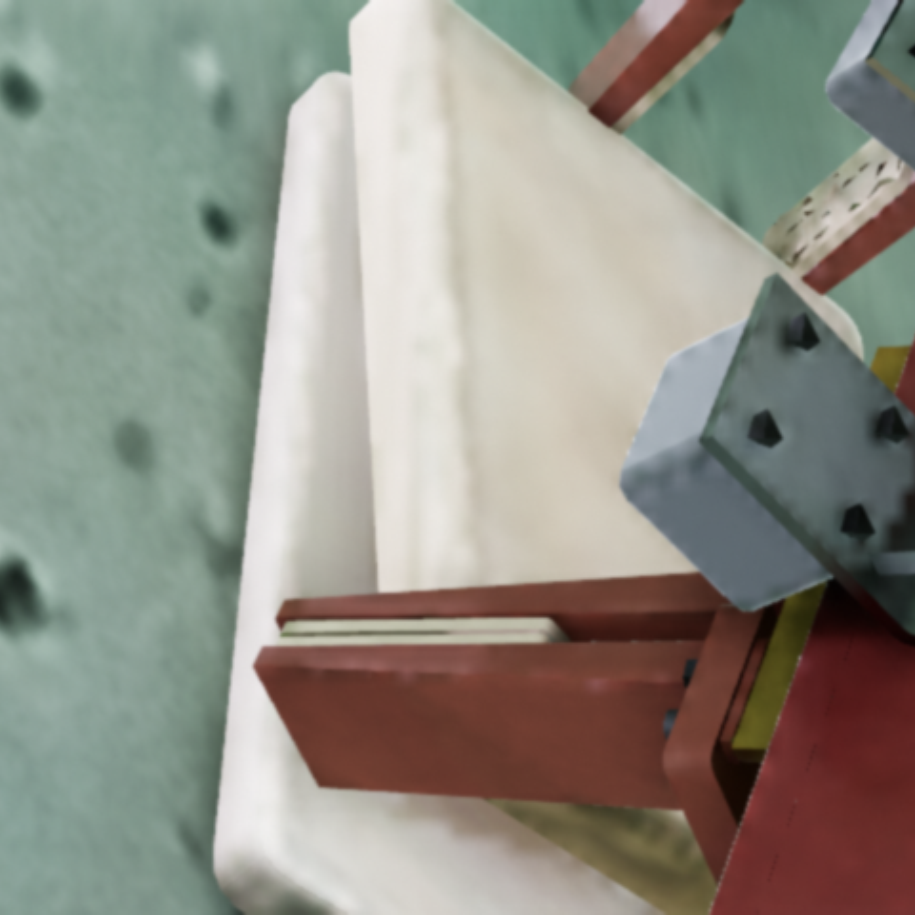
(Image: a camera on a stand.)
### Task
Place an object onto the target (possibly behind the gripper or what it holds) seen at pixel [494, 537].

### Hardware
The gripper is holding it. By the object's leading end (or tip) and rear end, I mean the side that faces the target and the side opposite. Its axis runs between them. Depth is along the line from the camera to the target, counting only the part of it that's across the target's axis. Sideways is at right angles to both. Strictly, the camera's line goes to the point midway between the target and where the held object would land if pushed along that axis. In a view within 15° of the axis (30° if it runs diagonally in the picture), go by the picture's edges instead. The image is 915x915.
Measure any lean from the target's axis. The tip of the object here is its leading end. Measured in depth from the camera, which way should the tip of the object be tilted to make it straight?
Toward the camera
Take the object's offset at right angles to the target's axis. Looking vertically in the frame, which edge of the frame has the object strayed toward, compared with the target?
The bottom edge
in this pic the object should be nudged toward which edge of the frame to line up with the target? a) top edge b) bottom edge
a
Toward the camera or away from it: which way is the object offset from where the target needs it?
Away
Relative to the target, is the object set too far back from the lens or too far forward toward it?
Too far back from the lens, 1.9 mm.
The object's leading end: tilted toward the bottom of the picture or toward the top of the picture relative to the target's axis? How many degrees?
Up, 1°
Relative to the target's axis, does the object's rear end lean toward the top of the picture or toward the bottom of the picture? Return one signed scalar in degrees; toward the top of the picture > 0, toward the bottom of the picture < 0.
-1
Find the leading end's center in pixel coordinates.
(585, 495)
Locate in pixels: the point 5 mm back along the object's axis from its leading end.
(605, 479)
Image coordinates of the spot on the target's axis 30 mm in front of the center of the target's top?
(624, 428)
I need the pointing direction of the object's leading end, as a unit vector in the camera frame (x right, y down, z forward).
[-0.57, 0.47, 0.68]
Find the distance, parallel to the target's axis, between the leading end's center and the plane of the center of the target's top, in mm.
16.1 mm
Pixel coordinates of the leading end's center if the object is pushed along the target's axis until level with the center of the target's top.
(517, 552)
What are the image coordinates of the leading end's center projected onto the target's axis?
(563, 479)
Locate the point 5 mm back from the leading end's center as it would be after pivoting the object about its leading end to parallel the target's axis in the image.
(607, 477)
